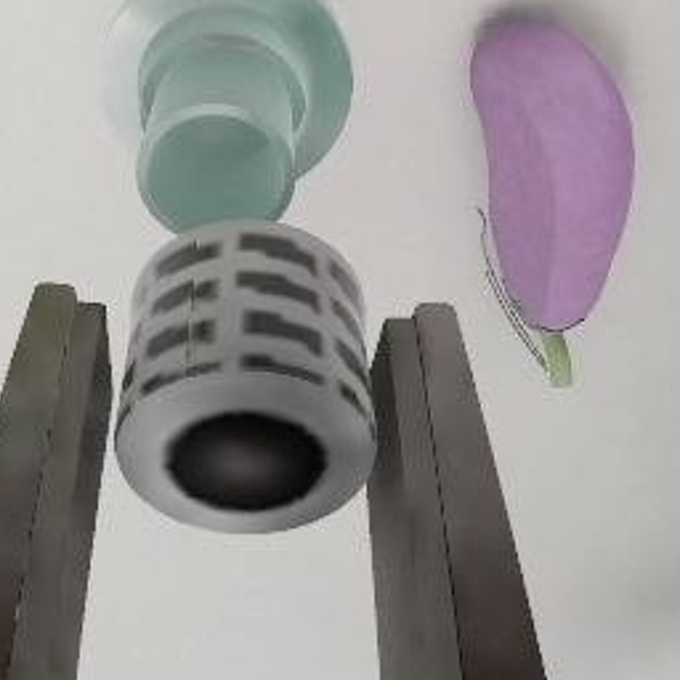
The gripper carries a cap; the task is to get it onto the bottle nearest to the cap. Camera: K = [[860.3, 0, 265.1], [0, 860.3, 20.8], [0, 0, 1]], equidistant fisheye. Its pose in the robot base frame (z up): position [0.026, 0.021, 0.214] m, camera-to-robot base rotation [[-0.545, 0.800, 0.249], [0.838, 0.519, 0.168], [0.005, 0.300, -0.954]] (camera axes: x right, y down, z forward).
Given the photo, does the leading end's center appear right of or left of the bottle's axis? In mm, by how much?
Right, 5 mm

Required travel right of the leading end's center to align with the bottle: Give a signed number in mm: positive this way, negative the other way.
-5

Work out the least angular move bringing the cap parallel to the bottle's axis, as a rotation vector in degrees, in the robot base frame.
[1, -2, 0]

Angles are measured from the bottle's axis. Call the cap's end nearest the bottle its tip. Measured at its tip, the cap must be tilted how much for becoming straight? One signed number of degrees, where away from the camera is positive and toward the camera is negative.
+2°

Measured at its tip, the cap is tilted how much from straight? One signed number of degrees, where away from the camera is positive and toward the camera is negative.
-2°

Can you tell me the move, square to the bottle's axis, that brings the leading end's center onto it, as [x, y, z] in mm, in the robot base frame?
[-7.3, -9.6, 0.0]

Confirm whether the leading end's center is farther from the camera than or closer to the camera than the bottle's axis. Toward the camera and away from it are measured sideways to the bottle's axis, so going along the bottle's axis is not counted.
Farther

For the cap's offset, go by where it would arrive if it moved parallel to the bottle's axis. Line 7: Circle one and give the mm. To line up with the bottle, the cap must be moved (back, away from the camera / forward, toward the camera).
Forward, toward the camera, 11 mm
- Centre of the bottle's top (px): [215, 177]
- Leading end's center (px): [247, 315]
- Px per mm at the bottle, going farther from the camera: 7.1
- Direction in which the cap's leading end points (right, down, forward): [0.00, -0.34, 0.94]
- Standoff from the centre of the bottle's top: 14 mm
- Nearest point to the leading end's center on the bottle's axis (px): [209, 234]
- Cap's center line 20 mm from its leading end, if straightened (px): [245, 435]
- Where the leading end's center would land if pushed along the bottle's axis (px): [249, 254]
